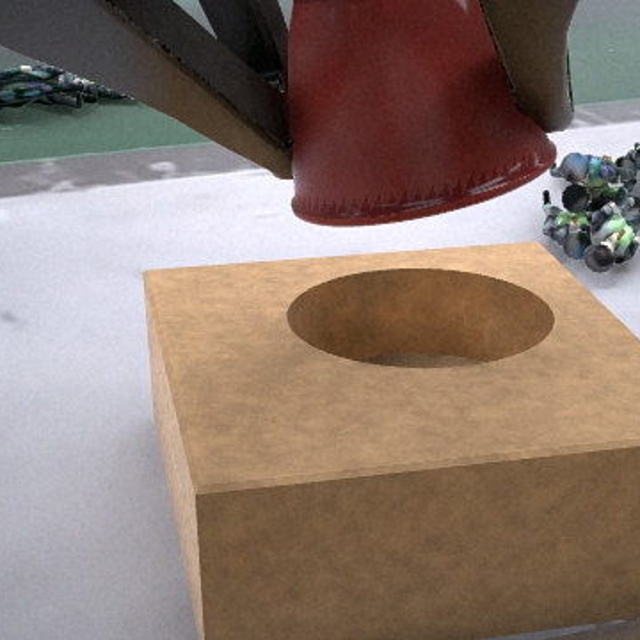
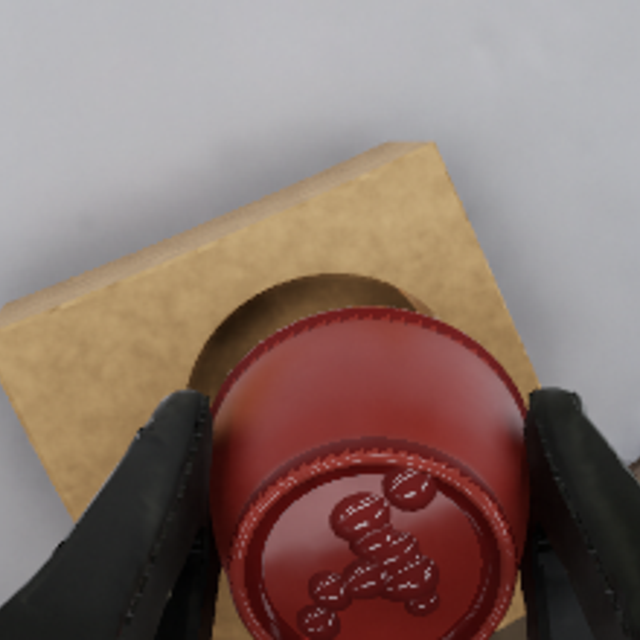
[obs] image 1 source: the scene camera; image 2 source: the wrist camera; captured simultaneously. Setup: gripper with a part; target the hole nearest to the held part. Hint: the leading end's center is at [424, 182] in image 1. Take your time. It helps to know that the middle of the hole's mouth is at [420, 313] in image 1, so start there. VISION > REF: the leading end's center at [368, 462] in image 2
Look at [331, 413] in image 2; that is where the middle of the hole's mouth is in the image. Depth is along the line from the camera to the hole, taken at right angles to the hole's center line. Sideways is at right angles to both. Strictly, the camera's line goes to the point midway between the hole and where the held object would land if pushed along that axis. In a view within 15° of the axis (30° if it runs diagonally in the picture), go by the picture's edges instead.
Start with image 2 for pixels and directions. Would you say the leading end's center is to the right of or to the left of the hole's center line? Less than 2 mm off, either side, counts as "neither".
neither
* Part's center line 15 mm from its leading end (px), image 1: [402, 78]
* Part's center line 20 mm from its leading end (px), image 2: [371, 527]

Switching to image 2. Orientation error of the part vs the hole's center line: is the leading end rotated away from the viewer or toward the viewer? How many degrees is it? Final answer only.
7 deg away
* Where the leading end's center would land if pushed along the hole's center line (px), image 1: [421, 314]
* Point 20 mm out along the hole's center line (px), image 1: [422, 184]
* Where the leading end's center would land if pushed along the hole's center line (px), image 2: [333, 414]
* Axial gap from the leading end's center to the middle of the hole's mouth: 20 mm

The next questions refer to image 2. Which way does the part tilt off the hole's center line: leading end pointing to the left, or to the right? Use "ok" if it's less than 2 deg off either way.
Right
